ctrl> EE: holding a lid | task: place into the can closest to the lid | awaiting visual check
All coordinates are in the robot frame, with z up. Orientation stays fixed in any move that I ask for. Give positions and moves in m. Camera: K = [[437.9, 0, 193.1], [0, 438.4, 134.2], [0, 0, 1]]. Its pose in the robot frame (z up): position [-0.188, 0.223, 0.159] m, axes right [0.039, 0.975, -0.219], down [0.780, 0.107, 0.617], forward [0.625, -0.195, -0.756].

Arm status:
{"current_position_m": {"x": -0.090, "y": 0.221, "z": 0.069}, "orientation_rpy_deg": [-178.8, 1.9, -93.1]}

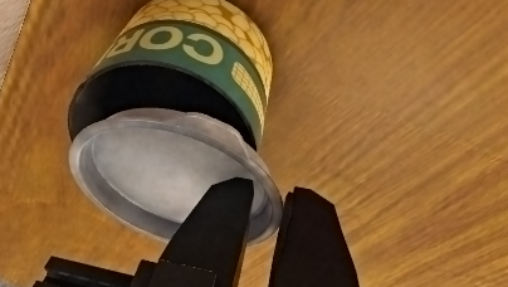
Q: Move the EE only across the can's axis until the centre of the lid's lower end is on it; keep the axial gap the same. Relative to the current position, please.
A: {"x": -0.003, "y": -0.009, "z": 0.000}

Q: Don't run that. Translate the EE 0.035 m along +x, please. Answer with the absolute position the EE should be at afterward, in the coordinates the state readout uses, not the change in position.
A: {"x": -0.055, "y": 0.221, "z": 0.069}
